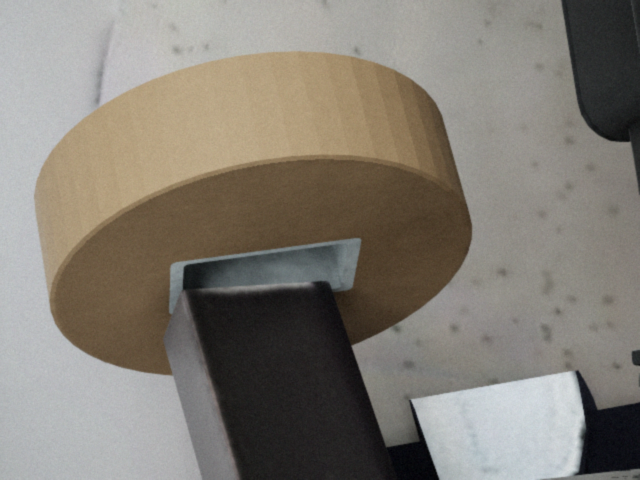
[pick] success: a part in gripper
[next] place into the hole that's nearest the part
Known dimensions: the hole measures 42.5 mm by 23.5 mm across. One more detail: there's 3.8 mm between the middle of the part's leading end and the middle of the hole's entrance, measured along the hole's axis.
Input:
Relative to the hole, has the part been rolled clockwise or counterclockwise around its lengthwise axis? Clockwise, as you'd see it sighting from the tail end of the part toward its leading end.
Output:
Clockwise

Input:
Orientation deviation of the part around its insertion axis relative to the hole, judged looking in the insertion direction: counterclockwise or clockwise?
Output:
clockwise
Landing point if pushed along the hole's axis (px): (242, 295)
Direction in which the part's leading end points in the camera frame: [-0.27, -0.78, 0.56]

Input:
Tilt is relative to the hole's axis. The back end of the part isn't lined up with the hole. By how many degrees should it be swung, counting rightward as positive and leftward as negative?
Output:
-5°
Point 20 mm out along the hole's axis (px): (278, 344)
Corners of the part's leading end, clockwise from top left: (179, 287), (330, 278), (307, 328), (161, 338)
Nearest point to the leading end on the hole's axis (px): (266, 289)

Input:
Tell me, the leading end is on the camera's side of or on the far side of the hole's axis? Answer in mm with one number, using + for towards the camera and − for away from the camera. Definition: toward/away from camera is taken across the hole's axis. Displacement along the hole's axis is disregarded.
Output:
-8

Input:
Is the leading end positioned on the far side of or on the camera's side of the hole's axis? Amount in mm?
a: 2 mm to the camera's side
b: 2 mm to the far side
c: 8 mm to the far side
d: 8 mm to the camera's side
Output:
c

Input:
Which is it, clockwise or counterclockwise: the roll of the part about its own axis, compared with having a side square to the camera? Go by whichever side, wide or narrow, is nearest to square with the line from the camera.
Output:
Clockwise
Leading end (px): (245, 308)
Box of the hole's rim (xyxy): [181, 242, 348, 309]

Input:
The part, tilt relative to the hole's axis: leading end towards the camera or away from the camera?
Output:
Away

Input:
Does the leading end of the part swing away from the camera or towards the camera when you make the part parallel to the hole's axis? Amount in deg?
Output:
Towards, 5°
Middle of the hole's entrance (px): (264, 276)
